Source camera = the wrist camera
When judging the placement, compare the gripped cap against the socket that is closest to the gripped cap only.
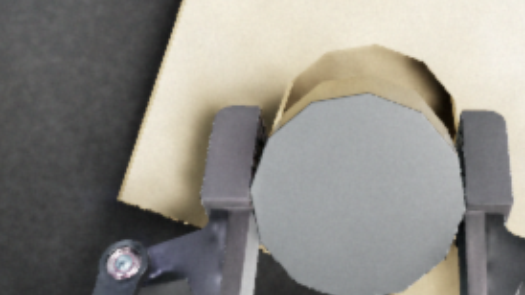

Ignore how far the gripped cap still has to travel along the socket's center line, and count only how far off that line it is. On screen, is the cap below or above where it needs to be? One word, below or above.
below
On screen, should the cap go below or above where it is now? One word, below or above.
above
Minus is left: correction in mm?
1 mm
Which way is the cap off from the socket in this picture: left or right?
left
